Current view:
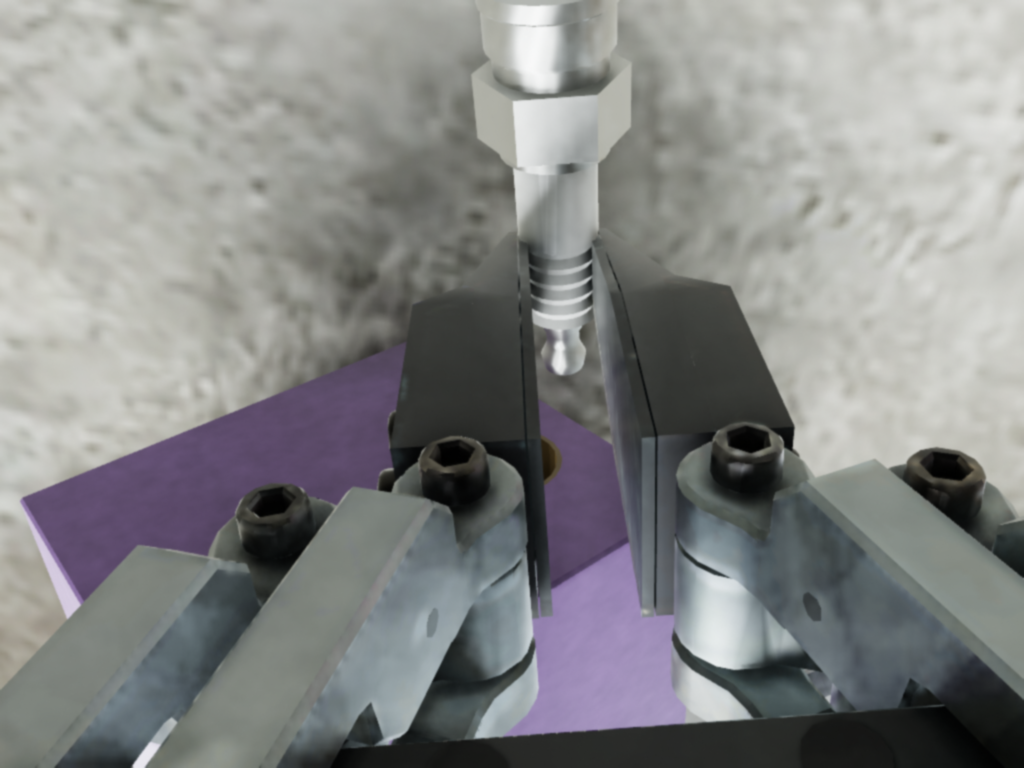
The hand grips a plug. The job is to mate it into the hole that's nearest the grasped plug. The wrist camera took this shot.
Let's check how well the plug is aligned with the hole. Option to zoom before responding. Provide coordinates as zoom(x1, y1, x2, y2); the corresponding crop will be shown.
zoom(290, 110, 880, 700)
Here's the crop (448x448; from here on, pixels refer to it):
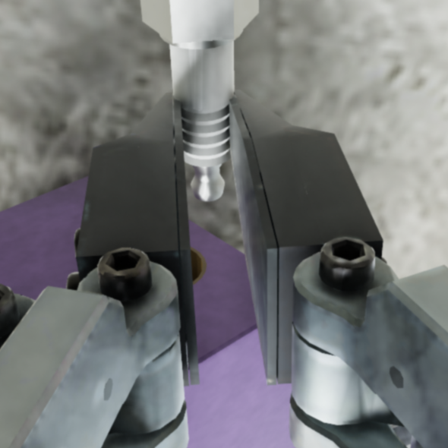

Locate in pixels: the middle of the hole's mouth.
(163, 266)

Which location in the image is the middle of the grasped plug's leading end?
(208, 192)

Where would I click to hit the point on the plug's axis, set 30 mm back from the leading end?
(201, 50)

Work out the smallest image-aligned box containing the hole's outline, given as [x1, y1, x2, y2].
[124, 244, 202, 290]

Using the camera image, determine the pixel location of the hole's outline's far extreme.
(163, 244)

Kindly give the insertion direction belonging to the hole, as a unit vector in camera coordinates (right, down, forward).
[0.05, 0.85, 0.53]

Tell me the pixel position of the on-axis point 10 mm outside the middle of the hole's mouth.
(160, 226)

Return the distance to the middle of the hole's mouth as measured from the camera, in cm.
15.4 cm

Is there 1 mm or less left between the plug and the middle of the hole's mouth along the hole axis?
No

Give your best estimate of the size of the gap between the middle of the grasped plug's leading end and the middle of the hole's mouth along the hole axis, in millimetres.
19 mm

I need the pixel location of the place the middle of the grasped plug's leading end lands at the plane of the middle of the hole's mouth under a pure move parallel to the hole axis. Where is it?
(210, 271)

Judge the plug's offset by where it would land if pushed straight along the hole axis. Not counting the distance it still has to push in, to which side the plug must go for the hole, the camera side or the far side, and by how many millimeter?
To the far side, 3 mm.

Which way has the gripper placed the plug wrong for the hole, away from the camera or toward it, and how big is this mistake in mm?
Toward the camera, 3 mm.

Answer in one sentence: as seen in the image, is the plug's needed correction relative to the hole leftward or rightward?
Its needed correction is leftward.

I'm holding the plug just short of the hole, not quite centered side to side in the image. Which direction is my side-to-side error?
Rightward.

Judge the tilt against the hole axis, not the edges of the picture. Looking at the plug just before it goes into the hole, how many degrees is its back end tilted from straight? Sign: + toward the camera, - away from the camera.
+8.9°

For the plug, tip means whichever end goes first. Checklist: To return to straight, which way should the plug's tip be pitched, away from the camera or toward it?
The tip should be pitched 8.9° toward the camera.
